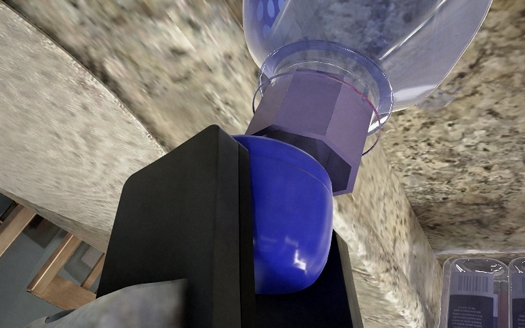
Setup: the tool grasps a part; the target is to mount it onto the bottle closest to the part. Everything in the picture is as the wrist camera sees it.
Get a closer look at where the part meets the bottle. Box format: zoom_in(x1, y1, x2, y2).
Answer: zoom_in(150, 28, 450, 328)
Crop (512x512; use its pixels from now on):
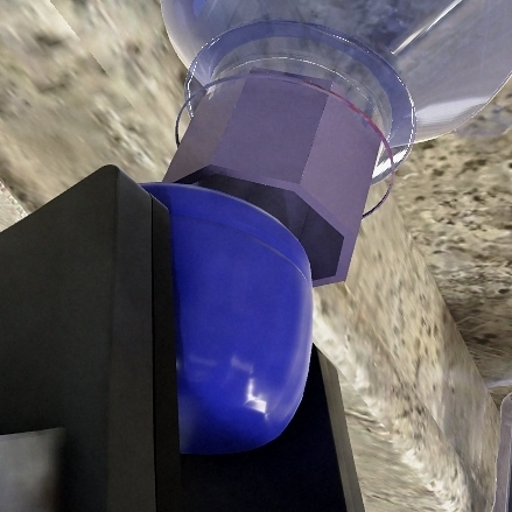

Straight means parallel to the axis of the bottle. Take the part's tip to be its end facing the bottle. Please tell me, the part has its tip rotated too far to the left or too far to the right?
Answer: Too far to the left.

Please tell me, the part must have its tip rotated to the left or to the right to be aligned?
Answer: To the right.

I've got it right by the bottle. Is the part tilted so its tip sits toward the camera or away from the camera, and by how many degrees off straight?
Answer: Tip away from the camera, 3°

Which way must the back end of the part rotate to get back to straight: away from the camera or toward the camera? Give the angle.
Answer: Away from the camera, 3°

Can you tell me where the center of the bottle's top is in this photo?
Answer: (253,235)

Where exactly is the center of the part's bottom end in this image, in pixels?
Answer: (182,256)

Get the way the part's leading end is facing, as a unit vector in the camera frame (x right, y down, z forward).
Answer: [0.14, -0.83, 0.54]

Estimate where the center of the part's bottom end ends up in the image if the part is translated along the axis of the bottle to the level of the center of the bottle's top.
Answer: (198,215)
